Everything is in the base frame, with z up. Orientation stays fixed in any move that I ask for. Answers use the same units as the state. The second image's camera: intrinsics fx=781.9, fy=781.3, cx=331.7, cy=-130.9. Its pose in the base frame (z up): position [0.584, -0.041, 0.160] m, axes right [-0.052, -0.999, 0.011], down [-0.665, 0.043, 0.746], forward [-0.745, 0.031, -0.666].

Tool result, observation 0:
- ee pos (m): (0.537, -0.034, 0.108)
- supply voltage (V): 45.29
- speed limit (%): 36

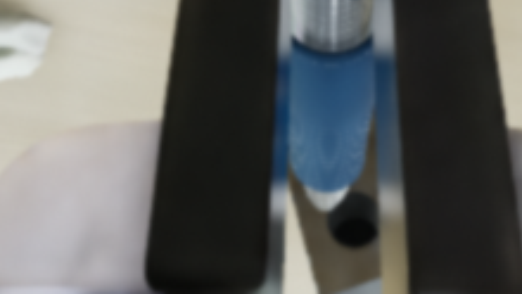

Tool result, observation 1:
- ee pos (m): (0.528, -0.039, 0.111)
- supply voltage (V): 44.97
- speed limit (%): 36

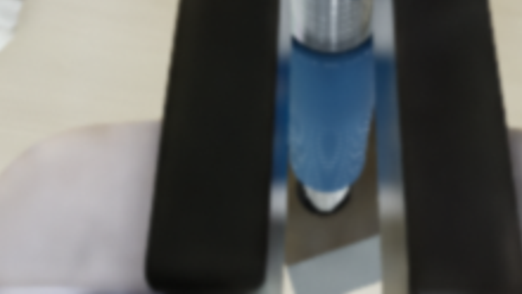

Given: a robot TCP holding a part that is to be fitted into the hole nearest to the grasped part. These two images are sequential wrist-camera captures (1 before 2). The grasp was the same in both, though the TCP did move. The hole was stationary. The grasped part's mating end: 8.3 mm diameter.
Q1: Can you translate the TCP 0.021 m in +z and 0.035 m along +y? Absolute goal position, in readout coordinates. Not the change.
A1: (0.528, -0.004, 0.132)
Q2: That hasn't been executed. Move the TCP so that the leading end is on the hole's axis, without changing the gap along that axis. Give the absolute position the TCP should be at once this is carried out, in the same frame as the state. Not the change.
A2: (0.528, -0.039, 0.108)
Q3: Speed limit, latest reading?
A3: 36%
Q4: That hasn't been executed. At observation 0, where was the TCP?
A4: (0.537, -0.034, 0.108)
